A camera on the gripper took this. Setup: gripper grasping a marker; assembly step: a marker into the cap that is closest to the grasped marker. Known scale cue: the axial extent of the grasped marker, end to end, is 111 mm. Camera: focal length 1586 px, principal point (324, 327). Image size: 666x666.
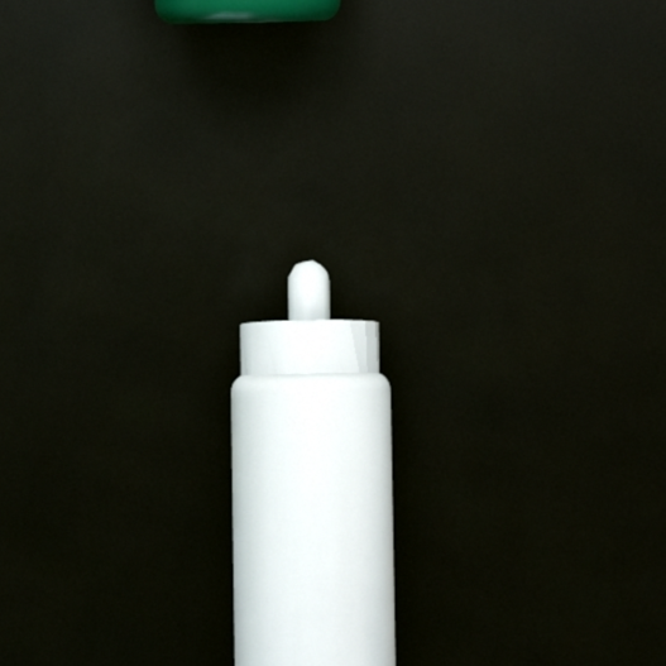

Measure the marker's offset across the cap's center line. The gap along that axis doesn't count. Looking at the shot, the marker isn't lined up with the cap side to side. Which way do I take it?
Left

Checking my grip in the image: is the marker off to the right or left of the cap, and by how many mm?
Right, 6 mm

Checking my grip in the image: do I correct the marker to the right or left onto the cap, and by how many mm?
Left, 6 mm

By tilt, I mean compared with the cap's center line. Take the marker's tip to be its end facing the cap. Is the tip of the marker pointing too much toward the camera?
No

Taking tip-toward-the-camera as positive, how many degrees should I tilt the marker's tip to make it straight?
14 degrees

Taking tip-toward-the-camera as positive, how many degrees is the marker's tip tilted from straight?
-14 degrees
